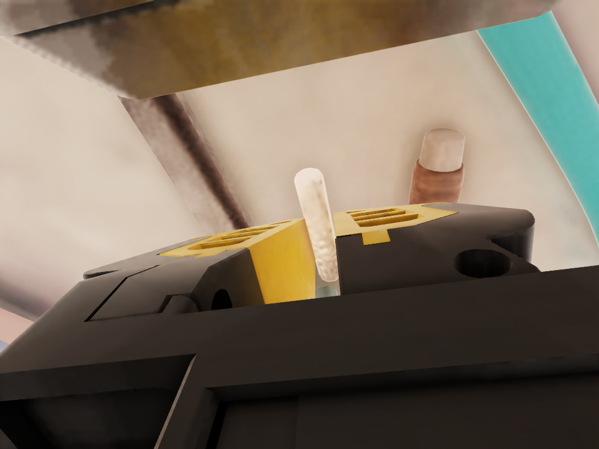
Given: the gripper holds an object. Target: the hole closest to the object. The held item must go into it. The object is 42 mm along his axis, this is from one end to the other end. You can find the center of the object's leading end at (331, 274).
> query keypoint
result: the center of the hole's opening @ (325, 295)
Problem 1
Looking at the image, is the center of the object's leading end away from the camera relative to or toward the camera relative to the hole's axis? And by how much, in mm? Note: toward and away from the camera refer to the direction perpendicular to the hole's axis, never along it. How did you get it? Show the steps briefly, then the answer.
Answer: Leading end at (331, 274), hole at (325, 295)
Gap along the axis ≈ 12.3 mm
Pushed straight in, it lands at (336, 299)
Its miss has a component of 6.5 px toward the camera
Scale that way ≈ 2.01 px/mm
Offset = 6.5 / 2.01 = 3.2 mm
So: toward, 3.2 mm
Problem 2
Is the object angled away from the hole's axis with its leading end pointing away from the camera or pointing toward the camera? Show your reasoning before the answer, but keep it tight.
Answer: Leading end at (331, 274)
30 mm back along its center line: (315, 208)
If it were straight, that would be at (314, 201)
The difference has a component of 6.5 px toward the camera
At about 1.78 px/mm, that's 6.5 / 1.78 = 3.7 mm
Its back end leans asin(3.7 / 30) = 7° that way, so its leading end points away from the camera
So: away
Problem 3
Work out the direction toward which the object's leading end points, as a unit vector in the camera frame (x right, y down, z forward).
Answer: [0.20, 0.73, 0.65]
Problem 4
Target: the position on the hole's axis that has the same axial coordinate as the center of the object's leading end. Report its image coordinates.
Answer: (319, 270)
